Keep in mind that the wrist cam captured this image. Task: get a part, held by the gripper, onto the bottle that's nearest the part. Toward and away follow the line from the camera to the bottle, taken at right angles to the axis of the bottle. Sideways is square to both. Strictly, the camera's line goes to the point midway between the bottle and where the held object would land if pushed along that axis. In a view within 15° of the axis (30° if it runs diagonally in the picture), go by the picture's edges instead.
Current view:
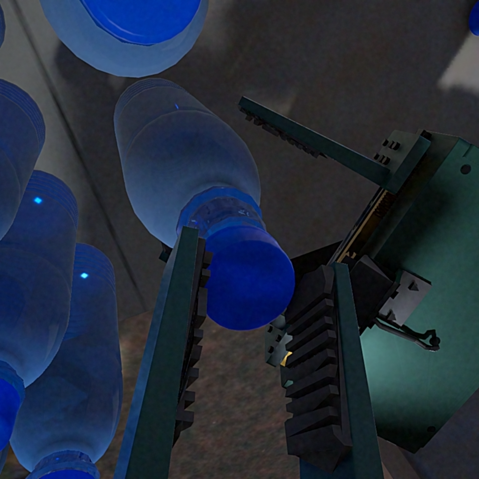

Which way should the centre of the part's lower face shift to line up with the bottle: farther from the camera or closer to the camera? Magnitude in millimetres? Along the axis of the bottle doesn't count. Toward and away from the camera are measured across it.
closer, 2 mm
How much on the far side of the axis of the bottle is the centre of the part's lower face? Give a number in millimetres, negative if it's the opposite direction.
2
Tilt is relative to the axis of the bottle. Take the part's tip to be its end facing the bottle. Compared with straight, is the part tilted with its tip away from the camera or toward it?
It's tilted with its tip away from the camera.
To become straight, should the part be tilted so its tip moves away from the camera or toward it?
It should be tilted so its tip moves toward the camera.
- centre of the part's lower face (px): (238, 269)
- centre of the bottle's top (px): (234, 250)
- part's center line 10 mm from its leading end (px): (246, 283)
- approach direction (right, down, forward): [-0.30, -0.46, 0.84]
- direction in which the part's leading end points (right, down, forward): [-0.24, -0.35, 0.91]
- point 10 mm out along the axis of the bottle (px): (243, 266)
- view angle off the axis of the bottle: 34°
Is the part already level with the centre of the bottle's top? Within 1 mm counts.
no
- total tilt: 8°
